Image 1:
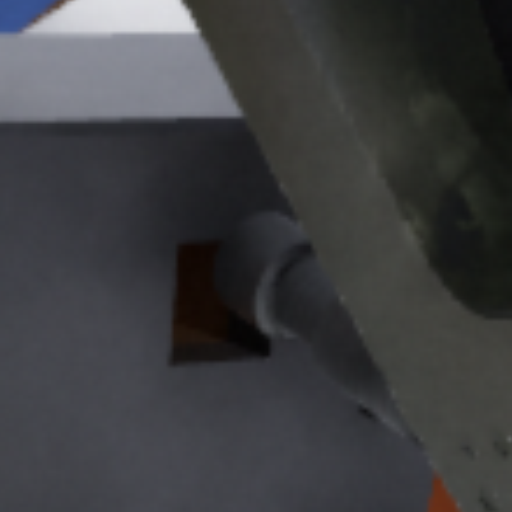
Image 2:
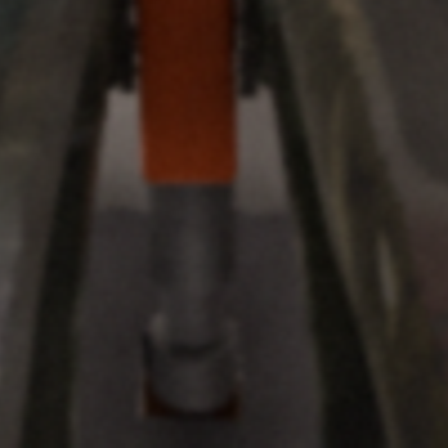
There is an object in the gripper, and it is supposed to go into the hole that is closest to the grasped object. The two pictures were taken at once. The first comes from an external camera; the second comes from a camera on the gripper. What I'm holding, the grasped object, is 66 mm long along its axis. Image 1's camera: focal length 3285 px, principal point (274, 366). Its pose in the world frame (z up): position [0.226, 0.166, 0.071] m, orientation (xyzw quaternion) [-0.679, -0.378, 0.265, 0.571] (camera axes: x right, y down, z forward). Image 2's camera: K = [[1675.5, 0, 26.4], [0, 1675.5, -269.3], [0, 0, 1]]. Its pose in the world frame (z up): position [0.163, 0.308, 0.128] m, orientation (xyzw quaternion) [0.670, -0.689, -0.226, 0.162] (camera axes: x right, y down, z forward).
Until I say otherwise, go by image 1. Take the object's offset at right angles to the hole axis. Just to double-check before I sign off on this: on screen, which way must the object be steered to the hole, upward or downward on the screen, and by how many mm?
Downward, 3.8 mm
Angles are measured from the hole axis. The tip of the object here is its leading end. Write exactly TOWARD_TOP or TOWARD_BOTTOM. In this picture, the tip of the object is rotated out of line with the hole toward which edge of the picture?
TOWARD_TOP
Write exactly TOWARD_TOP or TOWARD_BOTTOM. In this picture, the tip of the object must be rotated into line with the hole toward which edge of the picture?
TOWARD_BOTTOM
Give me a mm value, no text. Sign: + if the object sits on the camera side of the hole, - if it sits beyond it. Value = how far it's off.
1.7
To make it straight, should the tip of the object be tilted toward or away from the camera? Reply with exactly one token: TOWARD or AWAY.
AWAY
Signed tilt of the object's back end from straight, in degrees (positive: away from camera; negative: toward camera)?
+4.9°
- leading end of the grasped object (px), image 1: (252, 258)
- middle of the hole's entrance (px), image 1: (224, 301)
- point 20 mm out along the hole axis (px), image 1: (380, 359)
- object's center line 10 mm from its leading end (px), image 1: (328, 312)
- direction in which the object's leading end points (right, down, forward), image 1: [-0.56, -0.41, 0.72]
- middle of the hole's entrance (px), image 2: (190, 375)
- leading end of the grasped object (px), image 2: (194, 386)
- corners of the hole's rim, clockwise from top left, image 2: (142, 334), (238, 337), (241, 419), (140, 416)
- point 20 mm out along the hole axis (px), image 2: (190, 230)
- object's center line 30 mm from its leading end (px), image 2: (187, 108)
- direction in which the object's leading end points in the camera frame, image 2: [0.05, 0.94, 0.33]
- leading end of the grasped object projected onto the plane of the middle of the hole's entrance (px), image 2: (194, 412)
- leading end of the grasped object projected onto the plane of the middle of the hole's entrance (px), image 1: (224, 248)
